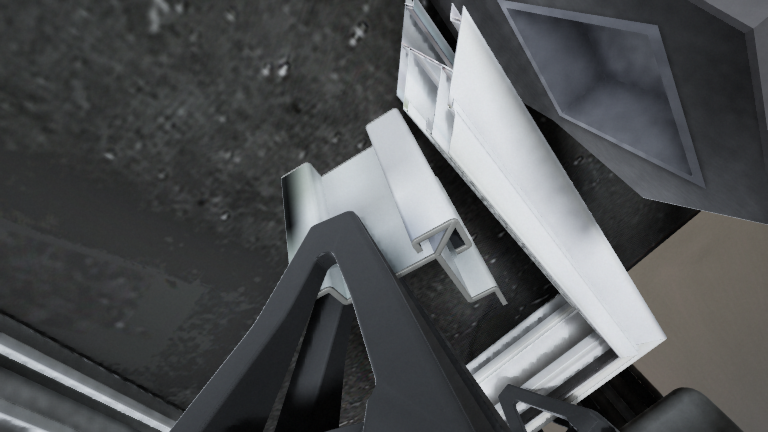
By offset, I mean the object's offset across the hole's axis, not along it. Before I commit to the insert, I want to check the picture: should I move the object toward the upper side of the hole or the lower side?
Move it toward the lower side in the picture.
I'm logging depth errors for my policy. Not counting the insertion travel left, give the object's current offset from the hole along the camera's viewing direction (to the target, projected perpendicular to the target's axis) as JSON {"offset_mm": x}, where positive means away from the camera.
{"offset_mm": -2.9}
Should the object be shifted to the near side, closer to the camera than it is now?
No
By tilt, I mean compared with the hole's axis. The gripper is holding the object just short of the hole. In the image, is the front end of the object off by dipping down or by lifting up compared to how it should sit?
down
